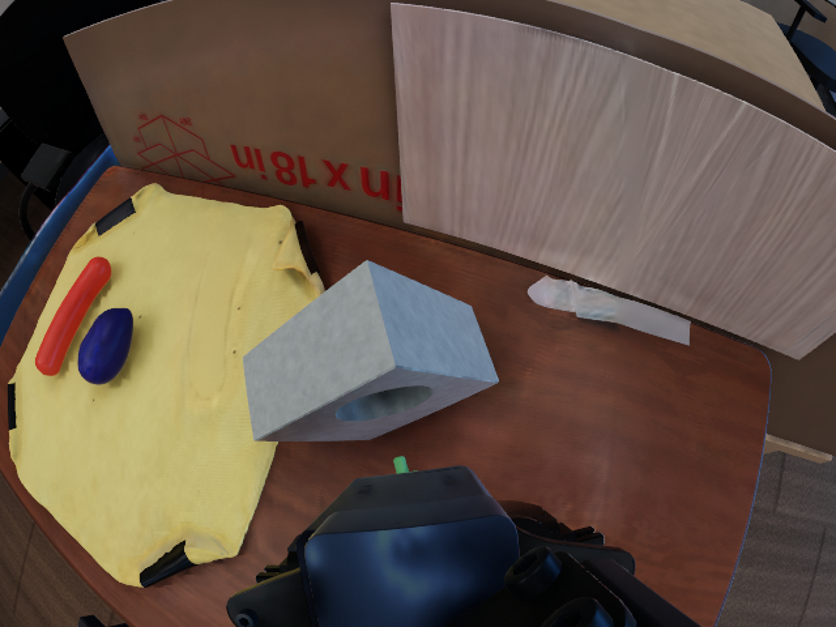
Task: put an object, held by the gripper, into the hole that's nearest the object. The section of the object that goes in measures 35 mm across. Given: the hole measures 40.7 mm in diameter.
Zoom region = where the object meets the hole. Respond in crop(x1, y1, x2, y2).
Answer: crop(320, 300, 500, 480)
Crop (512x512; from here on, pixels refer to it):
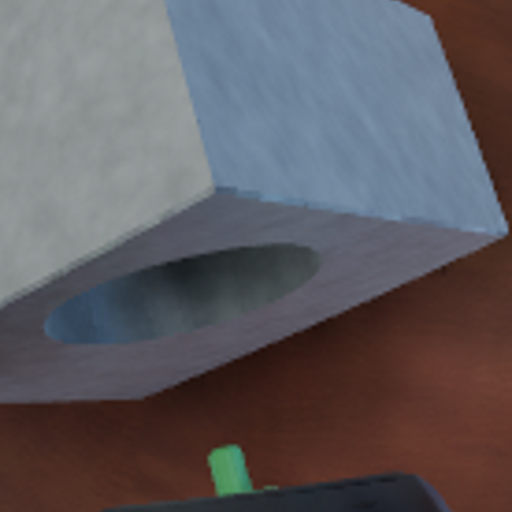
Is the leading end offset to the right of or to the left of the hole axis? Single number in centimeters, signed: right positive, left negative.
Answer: 0.0
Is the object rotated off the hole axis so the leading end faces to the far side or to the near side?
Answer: Far side
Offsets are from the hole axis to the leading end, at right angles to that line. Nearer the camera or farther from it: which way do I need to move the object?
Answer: Farther from it.
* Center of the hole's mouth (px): (184, 299)
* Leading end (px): (223, 448)
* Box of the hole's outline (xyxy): [43, 244, 322, 345]
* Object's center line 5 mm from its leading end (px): (233, 485)
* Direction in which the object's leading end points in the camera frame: [-0.27, -0.81, 0.52]
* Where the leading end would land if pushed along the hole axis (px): (178, 284)
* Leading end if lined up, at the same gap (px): (226, 455)
